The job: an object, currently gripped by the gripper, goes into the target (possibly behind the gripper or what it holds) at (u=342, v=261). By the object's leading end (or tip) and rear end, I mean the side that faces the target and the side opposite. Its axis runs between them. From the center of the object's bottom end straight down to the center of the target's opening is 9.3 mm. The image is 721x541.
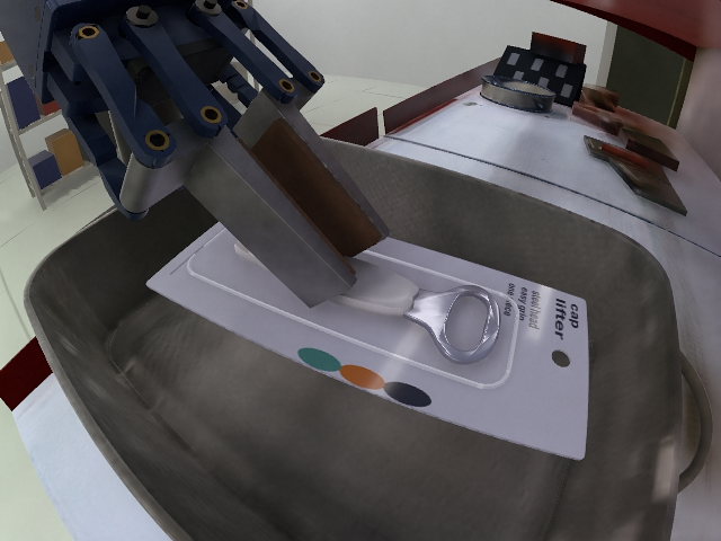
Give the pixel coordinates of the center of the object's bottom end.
[370, 296]

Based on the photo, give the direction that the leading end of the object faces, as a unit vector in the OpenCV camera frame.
[-0.04, 0.75, 0.66]

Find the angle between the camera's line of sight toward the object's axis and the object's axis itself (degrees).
45 deg

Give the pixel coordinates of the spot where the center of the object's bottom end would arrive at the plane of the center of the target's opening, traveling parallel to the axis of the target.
[369, 314]

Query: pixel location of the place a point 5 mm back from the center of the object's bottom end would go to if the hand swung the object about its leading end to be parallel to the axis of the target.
[370, 286]

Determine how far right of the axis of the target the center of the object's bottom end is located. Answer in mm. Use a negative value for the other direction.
10.7

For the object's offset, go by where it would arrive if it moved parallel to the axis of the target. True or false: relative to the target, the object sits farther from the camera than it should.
False

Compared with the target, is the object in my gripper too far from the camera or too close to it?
It's too close to the camera.

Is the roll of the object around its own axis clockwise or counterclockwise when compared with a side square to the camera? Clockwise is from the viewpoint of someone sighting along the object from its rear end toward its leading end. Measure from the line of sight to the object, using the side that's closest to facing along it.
clockwise
